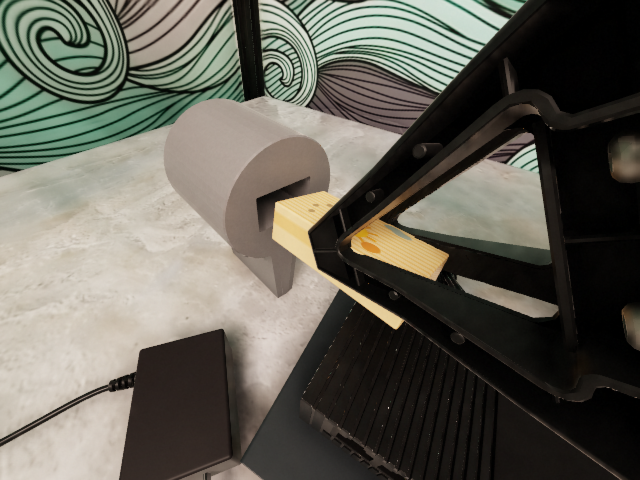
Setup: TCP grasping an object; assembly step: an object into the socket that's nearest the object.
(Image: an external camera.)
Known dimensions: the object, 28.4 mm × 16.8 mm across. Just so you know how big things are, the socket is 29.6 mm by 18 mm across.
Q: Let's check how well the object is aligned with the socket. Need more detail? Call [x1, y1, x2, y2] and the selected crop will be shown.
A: [220, 140, 430, 350]
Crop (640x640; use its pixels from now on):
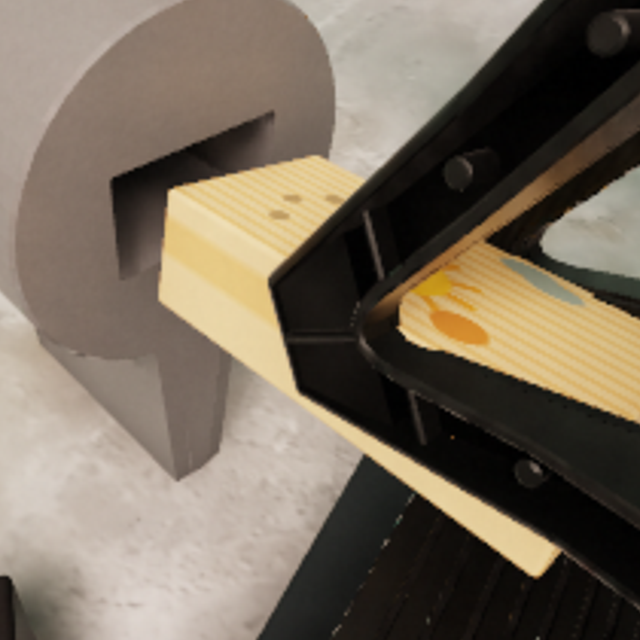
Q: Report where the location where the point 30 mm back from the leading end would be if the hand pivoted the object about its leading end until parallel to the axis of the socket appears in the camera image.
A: (402, 340)
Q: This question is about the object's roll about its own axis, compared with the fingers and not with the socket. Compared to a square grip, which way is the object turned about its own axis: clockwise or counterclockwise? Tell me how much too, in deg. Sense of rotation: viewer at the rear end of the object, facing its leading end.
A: counterclockwise, 1°
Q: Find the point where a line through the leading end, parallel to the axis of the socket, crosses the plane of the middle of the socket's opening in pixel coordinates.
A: (199, 194)
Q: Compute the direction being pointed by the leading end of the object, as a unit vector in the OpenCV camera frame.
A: [-0.73, -0.47, 0.50]
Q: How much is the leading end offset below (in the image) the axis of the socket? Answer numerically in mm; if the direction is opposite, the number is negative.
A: 0
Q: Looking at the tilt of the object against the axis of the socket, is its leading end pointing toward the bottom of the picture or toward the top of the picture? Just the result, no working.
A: down
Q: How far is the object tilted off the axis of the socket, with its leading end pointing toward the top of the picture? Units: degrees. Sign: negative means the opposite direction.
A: -4
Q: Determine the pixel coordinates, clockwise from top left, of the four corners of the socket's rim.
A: (109, 178), (275, 109), (268, 206), (120, 282)
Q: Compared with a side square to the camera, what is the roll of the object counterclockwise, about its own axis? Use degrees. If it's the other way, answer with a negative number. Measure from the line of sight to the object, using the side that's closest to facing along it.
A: 34
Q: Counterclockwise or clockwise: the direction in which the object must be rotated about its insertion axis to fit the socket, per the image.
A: counterclockwise
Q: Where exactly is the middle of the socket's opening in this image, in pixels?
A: (199, 194)
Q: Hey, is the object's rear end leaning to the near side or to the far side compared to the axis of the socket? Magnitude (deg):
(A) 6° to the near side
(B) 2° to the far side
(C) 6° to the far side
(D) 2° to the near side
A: D
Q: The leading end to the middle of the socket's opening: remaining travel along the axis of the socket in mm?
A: 9 mm
